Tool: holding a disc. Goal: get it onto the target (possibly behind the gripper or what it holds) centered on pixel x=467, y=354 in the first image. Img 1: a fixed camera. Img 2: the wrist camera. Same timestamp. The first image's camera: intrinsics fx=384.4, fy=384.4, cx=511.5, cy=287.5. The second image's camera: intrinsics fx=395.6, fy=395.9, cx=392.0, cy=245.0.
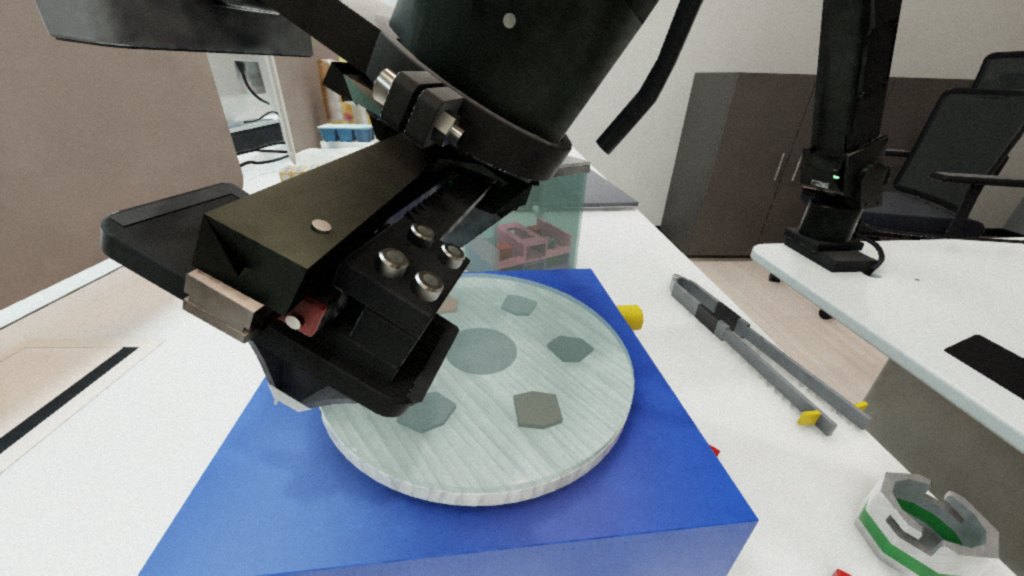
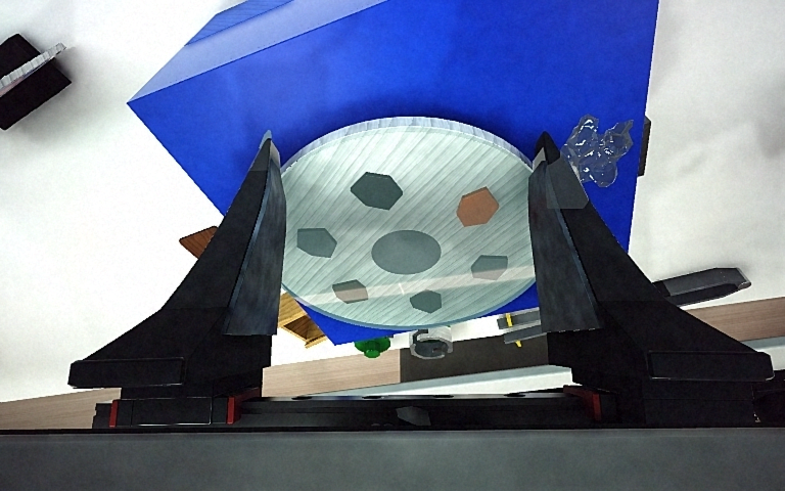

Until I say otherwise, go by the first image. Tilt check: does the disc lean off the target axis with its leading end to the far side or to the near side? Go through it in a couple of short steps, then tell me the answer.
If it were straight, the disc would be seen about 50° from end-on
It's seen about 49° from end-on
Its back end leans 50 - 49 = 1° to the near side, so its leading end points to the far side
Final answer: Far side

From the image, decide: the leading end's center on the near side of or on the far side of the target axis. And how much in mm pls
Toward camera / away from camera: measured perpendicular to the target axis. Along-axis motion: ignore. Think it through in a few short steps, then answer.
The first image: leading end at [480, 360], target at [467, 354]
The second image: leading end at [405, 243], target at [429, 217]
Let g be the gap along the axis, d the offset away from the first image's camera, and s the offset to the right in the first image
s ≈ 5.6 mm
In the first image it looks -3.1 mm out along the axis: 0.78 g + 0.63 d - 0.01 s = -3.1
In the second image it looks -11.4 mm across the axis (right is positive): 0.99 d + 0.17 s = -11.4
Solving: g = 6.2 mm, d = -12.5 mm
Final answer: Near side, 12.5 mm

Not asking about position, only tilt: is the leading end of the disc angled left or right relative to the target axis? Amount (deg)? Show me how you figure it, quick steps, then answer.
Leading end at [480, 360]
10 mm back along its center line: [481, 342]
If it were straight, that would be at [480, 341]
The difference has a component of 1.4 px right
At about 2.44 px/mm, that's 1.4 / 2.44 = 0.6 mm
Its back end leans asin(0.6 / 10) = 3° that way, so its leading end points left
Final answer: Left, 3°
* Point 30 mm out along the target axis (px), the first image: [465, 297]
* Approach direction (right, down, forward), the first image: [-0.03, 0.87, 0.49]
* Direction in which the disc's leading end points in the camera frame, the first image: [-0.08, 0.86, 0.50]
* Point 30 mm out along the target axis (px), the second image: [435, 270]
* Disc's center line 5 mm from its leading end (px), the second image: [406, 251]
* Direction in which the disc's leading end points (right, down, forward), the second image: [0.00, -0.76, 0.66]
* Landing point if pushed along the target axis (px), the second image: [405, 233]
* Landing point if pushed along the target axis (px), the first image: [480, 371]

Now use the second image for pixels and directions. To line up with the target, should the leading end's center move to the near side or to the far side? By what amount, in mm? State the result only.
Near side, 8.2 mm
